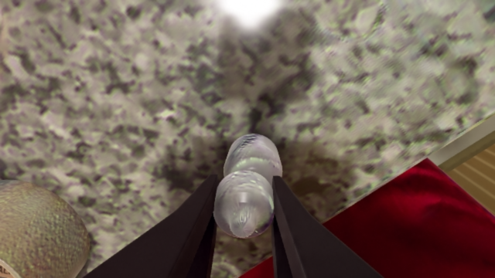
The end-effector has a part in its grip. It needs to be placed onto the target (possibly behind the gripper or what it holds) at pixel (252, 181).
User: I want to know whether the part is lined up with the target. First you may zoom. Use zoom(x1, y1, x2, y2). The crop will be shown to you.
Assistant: zoom(180, 110, 320, 250)
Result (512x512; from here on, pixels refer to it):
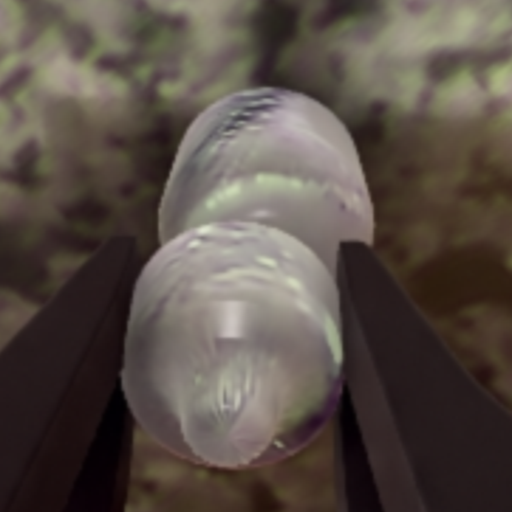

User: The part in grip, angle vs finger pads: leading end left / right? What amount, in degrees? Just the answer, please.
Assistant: 1° right

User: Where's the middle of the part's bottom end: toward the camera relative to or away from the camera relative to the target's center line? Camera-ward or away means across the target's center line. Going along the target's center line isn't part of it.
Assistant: toward

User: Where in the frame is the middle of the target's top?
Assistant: (264,261)

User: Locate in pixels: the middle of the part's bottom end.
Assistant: (236,310)

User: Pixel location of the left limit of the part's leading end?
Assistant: (131,304)

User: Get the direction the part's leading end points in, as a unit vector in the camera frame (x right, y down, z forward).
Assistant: [0.03, -0.37, 0.93]

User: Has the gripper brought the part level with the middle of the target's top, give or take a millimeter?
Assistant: no

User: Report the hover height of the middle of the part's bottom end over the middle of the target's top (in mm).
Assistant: 21.5

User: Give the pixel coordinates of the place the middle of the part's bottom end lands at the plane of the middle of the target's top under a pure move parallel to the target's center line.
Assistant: (243,222)
